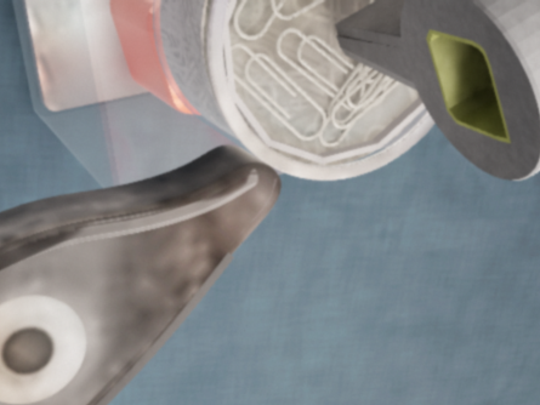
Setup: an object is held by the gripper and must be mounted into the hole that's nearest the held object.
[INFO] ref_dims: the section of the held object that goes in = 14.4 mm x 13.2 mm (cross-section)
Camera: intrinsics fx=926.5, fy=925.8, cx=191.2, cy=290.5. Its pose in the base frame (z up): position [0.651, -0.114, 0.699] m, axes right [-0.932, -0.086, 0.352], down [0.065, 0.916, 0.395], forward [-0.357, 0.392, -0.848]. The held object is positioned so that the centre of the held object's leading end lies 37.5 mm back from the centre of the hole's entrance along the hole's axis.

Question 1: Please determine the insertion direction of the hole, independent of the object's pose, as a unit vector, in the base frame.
[-0.87, -0.50, 0.00]

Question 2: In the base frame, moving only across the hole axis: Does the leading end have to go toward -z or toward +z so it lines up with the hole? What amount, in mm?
4.2 mm -z

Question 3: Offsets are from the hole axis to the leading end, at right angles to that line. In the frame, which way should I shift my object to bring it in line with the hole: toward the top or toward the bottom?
bottom

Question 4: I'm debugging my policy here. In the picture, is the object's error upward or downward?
Upward

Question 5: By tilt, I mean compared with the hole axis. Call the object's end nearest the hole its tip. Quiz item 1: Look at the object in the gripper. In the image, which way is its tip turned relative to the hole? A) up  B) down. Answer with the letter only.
A

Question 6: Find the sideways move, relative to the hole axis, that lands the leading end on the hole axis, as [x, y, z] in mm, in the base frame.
[-4.4, 7.6, -4.2]

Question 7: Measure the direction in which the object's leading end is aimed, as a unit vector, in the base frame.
[-0.82, -0.57, -0.03]

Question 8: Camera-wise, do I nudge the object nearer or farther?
farther

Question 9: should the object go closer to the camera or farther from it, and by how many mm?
farther from the camera, 7.9 mm

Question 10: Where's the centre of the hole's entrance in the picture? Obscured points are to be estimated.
(466, 85)

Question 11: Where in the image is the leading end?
(263, 163)

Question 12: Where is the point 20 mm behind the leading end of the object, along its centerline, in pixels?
(154, 242)

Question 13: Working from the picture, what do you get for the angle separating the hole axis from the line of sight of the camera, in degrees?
63.3

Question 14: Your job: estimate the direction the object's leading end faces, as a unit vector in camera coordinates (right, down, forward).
[0.80, -0.59, 0.10]

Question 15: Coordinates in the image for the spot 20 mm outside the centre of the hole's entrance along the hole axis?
(363, 147)

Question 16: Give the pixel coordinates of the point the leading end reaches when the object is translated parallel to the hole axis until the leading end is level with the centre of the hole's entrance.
(469, 41)

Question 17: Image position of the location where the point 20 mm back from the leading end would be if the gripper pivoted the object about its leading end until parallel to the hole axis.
(147, 232)
